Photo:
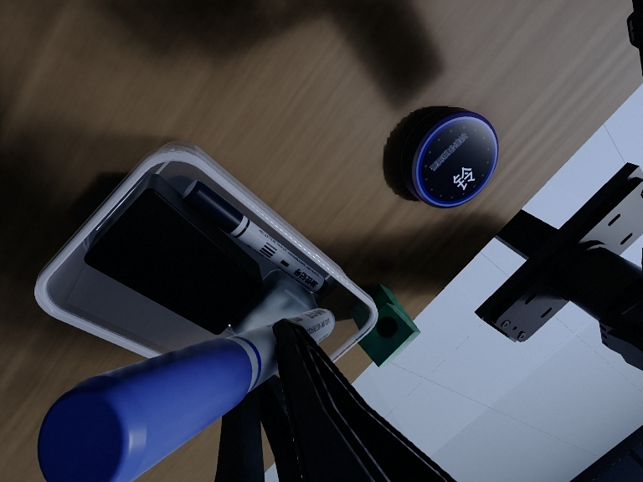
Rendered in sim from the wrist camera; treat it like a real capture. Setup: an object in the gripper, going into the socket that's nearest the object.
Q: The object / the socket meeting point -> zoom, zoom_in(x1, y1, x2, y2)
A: zoom_in(280, 240, 430, 390)
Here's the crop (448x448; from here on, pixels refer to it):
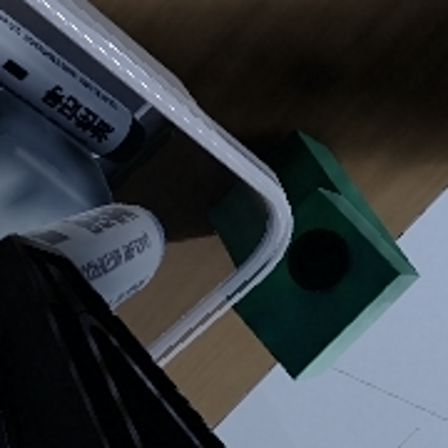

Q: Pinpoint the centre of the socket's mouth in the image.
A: (317, 259)

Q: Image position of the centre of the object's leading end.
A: (126, 245)

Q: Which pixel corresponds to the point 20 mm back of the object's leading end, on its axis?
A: (95, 261)

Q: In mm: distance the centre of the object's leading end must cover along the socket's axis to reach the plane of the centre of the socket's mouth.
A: Hard to tell at this size: probably 94 to 126 mm. A closer look would settle it.

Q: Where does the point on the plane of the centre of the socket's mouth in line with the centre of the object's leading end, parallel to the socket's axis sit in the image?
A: (306, 264)

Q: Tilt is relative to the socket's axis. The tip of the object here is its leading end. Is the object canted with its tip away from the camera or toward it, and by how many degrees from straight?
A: Tip away from the camera, 11°

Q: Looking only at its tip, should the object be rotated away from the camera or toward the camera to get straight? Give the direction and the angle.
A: Toward the camera, 11°

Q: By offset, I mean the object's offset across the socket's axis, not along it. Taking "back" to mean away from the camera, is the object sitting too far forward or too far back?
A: too far back

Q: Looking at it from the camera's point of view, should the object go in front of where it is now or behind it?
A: front

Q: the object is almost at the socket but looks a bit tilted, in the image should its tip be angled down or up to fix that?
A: its tip should be angled down.

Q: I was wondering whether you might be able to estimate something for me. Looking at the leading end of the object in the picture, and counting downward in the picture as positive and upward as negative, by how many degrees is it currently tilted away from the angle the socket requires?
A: -9°
